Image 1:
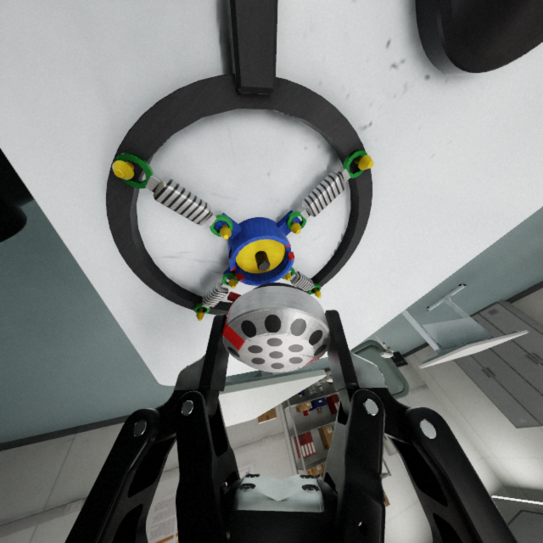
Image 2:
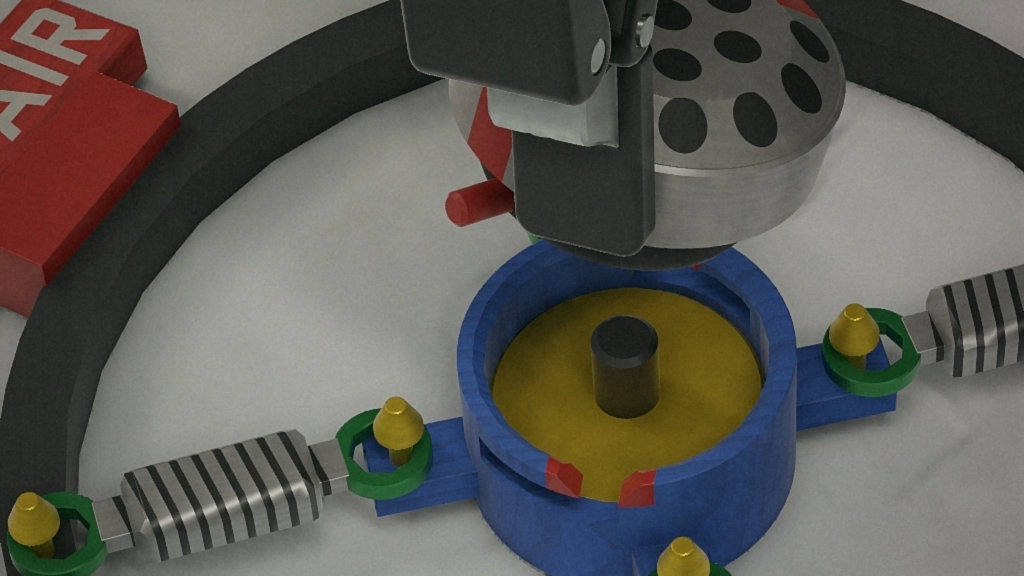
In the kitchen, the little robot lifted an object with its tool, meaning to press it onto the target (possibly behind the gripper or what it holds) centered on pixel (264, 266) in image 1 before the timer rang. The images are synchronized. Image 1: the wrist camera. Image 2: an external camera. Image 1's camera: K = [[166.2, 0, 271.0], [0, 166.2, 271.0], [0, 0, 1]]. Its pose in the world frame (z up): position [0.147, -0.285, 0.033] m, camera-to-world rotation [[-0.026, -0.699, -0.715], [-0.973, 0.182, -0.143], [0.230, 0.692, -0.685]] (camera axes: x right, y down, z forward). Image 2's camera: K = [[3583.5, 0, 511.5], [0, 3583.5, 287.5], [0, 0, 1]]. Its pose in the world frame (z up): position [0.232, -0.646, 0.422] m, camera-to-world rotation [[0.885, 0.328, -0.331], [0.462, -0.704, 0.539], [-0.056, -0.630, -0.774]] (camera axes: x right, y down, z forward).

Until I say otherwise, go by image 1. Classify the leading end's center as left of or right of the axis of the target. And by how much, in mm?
0.0 mm
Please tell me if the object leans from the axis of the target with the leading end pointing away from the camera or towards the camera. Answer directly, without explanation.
away
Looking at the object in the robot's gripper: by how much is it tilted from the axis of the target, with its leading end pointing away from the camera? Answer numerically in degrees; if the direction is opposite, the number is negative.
12
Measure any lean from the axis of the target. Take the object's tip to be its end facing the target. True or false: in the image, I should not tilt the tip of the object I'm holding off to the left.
False
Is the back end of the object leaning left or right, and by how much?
Left, 12°
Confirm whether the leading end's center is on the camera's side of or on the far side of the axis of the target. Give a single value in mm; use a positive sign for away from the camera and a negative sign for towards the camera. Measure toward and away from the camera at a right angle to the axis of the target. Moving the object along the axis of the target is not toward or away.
-0.1
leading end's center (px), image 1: x=276, y=307
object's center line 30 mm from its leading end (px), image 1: x=276, y=346
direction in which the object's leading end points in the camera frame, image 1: [0.02, -0.58, 0.81]
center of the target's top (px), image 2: x=624, y=337
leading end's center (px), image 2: x=617, y=175
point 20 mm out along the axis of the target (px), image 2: x=620, y=265
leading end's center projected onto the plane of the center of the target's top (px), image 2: x=625, y=337
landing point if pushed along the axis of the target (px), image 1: x=264, y=266
